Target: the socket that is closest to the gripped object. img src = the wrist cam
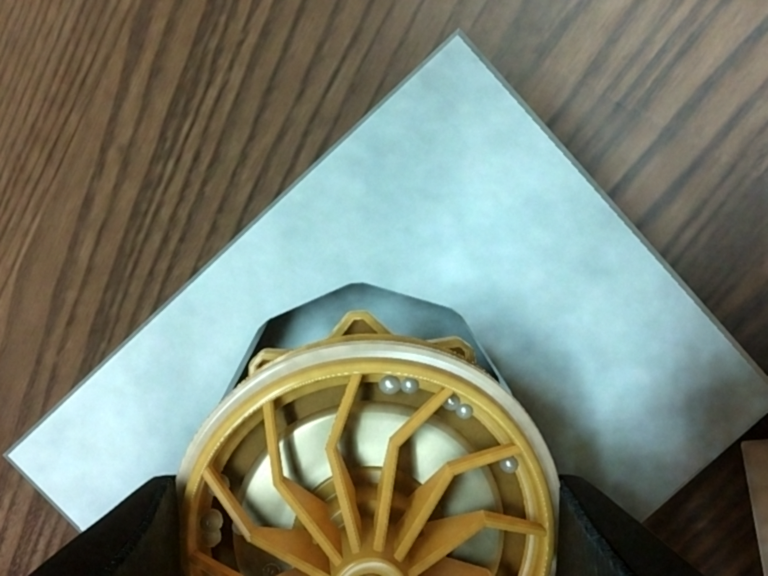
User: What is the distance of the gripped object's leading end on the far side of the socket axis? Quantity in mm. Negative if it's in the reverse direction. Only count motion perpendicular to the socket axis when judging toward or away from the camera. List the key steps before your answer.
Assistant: Leading end at x=368, y=463, socket at x=366, y=431
Gap along the axis ≈ 7.2 mm
Pushed straight in, it lands at x=368, y=449
Its miss has a component of 17.8 px away from the camera
Scale that way ≈ 5.67 px/mm
Offset = 17.8 / 5.67 = 3.1 mm
=> 3.1

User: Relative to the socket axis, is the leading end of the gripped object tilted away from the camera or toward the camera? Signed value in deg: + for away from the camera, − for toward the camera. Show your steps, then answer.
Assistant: If it were straight, the gripped object would be seen about 19° from end-on
It's seen about 23° from end-on
Its back end leans 23 - 19 = 4° away from the camera, so its leading end points toward the camera
=> -4

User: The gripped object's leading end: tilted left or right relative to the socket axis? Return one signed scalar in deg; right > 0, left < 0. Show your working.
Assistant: Leading end at x=368, y=463
30 mm back along its center line: x=366, y=565
If it were straight, that would be at x=364, y=548
The difference has a component of 2.0 px right
At about 8.39 px/mm, that's 2.0 / 8.39 = 0.2 mm
Its back end leans asin(0.2 / 30) = 0° that way
=> 0
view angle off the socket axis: 16 degrees
